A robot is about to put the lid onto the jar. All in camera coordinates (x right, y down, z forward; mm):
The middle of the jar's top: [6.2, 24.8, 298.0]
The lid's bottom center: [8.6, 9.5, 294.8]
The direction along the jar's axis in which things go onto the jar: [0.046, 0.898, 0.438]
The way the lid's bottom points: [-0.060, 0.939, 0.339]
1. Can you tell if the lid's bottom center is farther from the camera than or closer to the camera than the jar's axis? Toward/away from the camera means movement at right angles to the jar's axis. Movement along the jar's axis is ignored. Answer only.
Farther
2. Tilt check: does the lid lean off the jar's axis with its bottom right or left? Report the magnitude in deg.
Left, 6°
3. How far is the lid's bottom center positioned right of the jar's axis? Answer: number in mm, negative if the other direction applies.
3.0
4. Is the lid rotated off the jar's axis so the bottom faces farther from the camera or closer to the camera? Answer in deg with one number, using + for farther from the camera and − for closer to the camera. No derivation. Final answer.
-6
